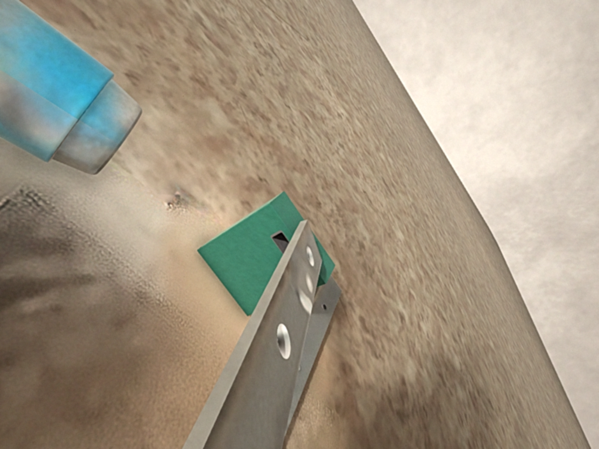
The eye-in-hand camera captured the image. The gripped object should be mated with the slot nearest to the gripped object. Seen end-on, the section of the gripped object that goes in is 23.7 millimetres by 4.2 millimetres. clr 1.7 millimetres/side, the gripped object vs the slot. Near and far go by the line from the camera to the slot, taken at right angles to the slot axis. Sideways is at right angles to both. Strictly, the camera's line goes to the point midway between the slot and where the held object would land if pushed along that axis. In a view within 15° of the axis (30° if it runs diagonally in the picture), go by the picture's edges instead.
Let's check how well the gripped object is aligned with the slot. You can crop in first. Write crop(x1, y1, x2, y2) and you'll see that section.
crop(170, 140, 400, 370)
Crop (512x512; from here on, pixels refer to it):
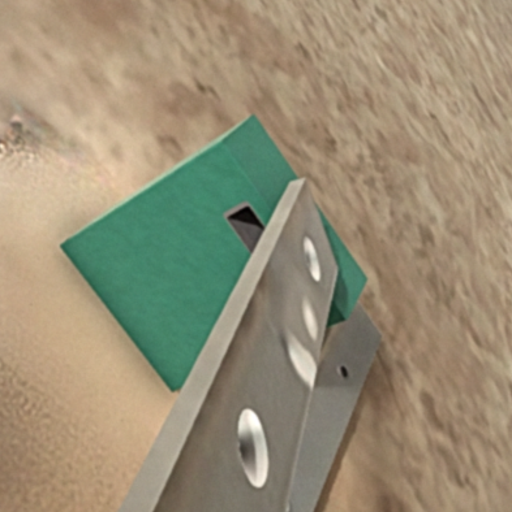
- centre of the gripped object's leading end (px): (314, 225)
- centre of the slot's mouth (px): (268, 255)
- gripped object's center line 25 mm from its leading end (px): (299, 269)
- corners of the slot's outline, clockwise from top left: (225, 217), (248, 204), (311, 293), (287, 304)
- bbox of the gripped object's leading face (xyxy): [289, 176, 338, 273]
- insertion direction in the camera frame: [0.34, -0.40, 0.85]
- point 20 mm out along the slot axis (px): (235, 298)
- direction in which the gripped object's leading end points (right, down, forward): [0.15, -0.29, 0.94]
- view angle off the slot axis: 37°
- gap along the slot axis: 2.6 mm
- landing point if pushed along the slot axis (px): (317, 220)
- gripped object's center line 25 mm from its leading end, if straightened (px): (275, 281)

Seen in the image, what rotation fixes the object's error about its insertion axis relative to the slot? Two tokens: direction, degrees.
anticlockwise 15

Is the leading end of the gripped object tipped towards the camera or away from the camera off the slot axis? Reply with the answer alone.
away

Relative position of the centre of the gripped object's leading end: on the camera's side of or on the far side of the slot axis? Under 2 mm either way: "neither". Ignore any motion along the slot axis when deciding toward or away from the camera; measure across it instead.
camera's side

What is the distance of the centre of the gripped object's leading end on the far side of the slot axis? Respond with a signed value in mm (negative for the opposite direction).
-16.7
